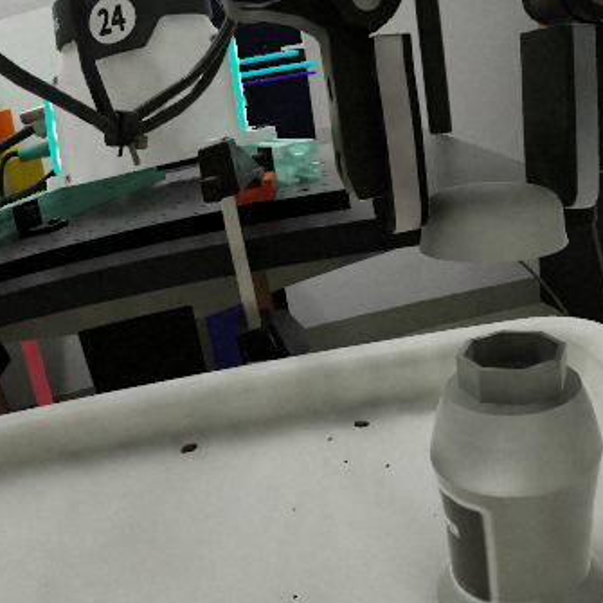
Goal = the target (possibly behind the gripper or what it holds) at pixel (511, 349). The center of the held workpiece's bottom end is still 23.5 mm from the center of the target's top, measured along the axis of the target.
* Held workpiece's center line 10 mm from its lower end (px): (490, 194)
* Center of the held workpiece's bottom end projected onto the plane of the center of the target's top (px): (500, 350)

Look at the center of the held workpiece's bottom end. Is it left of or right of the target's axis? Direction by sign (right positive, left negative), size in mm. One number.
-2.4

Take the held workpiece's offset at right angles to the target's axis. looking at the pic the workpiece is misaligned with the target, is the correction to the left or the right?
to the right

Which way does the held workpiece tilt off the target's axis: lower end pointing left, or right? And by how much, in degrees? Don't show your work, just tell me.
Left, 1°
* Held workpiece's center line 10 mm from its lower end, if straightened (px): (490, 194)
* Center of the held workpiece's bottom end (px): (493, 242)
